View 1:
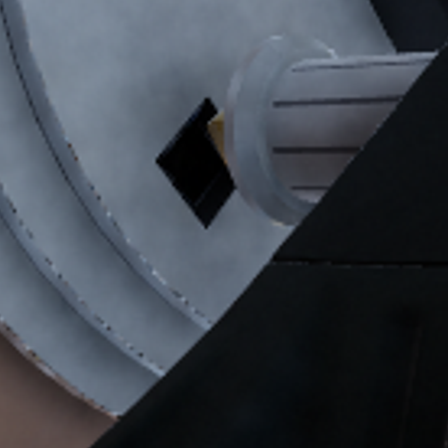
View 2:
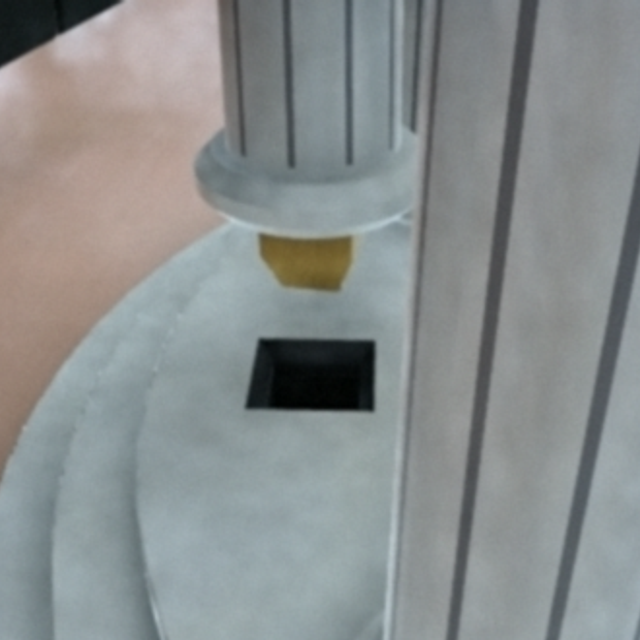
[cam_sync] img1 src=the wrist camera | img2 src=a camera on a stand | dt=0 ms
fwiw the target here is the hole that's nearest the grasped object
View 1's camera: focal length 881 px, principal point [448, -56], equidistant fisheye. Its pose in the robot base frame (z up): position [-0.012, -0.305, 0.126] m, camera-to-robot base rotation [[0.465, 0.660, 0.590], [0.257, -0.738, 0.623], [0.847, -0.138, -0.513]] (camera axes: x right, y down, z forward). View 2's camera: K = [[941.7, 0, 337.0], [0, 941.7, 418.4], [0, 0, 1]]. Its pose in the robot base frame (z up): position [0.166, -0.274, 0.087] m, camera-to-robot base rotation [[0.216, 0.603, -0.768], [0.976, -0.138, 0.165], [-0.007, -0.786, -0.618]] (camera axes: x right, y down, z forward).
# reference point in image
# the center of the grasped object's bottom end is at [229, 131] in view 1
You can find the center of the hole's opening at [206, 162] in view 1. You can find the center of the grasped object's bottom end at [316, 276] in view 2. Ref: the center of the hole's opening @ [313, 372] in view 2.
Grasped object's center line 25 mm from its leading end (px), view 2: [311, 69]
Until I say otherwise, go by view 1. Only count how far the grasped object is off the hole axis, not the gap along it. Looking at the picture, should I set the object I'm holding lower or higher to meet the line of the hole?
lower
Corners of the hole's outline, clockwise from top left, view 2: [261, 339], [372, 341], [370, 409], [248, 406]
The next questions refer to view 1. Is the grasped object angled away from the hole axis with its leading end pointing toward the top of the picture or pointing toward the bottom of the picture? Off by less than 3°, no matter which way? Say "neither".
neither
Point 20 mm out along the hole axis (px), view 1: [298, 165]
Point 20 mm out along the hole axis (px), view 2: [309, 224]
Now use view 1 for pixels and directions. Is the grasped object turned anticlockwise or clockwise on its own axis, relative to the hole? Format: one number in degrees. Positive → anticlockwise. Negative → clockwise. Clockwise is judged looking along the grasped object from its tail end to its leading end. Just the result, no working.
-9
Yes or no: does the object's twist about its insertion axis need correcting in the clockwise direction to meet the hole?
No
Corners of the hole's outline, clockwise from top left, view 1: [207, 99], [250, 163], [206, 225], [158, 160]
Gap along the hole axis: 10 mm
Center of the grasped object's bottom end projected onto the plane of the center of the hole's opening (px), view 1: [186, 131]
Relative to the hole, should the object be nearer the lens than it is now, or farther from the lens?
Farther
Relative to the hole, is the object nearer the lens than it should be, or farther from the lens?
Nearer
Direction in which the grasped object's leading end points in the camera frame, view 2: [0.01, 0.79, 0.61]
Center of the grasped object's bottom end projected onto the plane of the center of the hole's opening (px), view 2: [317, 343]
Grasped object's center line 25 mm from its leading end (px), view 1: [359, 129]
